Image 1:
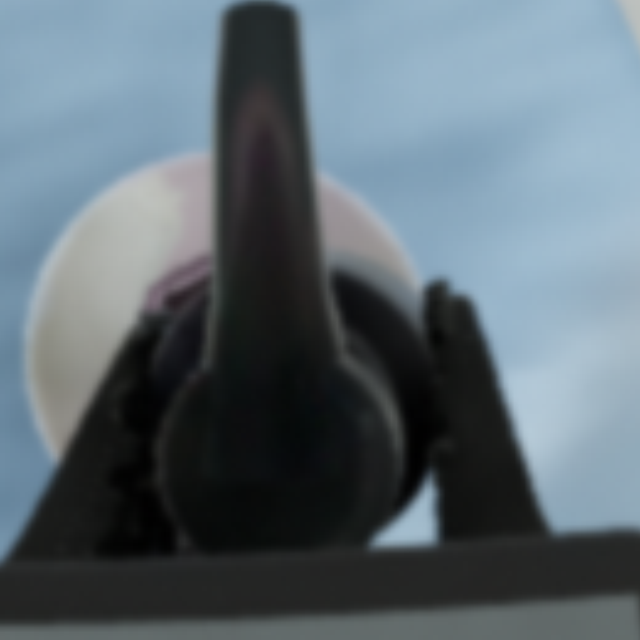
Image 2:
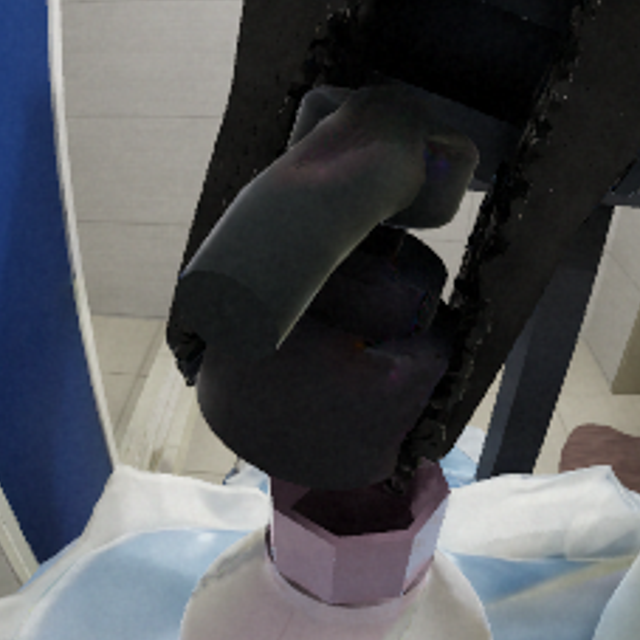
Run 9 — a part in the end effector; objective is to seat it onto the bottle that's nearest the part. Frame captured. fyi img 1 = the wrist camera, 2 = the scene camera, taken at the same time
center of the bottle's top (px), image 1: (235, 355)
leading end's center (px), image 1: (316, 386)
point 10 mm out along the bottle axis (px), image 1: (237, 357)
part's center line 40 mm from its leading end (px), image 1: (252, 460)
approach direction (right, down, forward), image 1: [-0.01, 0.06, 1.00]
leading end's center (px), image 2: (307, 404)
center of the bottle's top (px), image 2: (357, 473)
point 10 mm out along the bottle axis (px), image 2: (363, 419)
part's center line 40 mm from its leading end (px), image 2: (409, 120)
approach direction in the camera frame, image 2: [-0.09, 0.88, 0.48]
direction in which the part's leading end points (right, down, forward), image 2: [-0.32, 0.85, 0.42]
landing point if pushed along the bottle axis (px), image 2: (306, 440)
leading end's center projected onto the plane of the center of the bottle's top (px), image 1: (311, 384)
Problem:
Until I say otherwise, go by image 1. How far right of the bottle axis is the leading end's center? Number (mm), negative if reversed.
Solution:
9
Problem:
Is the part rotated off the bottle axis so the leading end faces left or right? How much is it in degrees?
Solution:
right, 12°
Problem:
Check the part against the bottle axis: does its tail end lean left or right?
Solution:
left
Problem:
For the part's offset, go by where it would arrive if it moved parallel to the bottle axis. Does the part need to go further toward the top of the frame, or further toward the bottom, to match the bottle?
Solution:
Further toward the top
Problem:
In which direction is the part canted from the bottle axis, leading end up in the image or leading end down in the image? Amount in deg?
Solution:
up, 6°
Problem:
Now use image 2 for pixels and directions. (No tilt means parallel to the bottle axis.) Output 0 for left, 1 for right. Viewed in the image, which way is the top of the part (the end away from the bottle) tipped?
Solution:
1
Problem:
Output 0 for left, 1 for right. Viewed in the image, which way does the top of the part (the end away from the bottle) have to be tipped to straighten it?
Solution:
0
